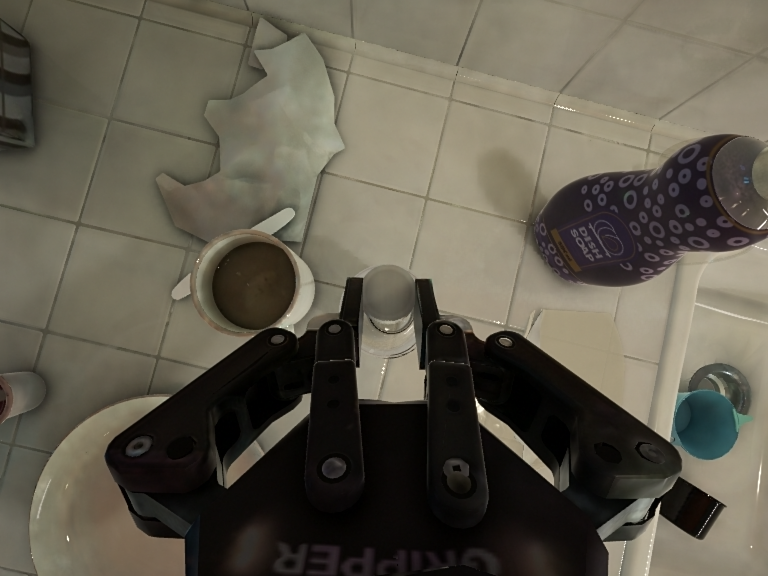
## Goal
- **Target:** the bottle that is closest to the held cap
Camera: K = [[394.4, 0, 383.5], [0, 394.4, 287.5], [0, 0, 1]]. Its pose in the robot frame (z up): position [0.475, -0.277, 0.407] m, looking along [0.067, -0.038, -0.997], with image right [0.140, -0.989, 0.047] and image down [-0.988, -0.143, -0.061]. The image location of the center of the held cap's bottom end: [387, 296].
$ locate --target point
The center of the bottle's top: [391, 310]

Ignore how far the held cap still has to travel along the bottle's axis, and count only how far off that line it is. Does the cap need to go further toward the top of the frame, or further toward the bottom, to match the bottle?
Further toward the bottom
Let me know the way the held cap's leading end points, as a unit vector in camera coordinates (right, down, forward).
[-0.03, 0.17, 0.99]
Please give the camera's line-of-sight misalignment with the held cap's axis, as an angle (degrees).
9°
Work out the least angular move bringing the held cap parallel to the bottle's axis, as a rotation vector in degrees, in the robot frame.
[2, -6, 0]
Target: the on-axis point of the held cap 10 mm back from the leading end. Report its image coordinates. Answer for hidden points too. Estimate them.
[388, 293]
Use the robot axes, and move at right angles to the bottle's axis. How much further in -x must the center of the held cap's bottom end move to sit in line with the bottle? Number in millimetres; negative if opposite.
5.7
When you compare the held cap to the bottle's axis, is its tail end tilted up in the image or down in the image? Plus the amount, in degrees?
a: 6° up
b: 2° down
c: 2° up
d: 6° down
a
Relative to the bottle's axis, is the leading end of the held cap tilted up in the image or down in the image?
Down
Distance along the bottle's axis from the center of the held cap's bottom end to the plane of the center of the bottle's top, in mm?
Can't tell exactly when looking along the axis: probably 12 to 34 mm. A look from the side would settle it.
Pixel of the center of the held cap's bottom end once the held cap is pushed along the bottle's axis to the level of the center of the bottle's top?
[384, 298]
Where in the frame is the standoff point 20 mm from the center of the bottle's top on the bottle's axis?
[394, 310]
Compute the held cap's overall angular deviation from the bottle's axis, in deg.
6°
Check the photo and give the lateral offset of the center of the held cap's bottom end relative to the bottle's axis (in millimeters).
7.4 mm
